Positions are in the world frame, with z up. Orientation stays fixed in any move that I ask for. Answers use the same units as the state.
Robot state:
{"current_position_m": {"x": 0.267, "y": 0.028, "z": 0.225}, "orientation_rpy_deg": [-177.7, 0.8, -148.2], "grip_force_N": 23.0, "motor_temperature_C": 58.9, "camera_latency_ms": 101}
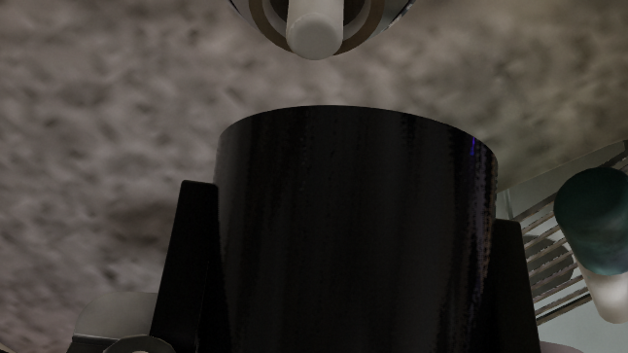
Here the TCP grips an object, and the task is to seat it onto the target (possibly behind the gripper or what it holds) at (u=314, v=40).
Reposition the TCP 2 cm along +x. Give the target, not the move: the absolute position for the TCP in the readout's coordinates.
{"x": 0.287, "y": 0.028, "z": 0.225}

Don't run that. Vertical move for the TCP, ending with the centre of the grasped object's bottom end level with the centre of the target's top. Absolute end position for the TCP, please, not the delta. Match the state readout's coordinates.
{"x": 0.267, "y": 0.028, "z": 0.193}
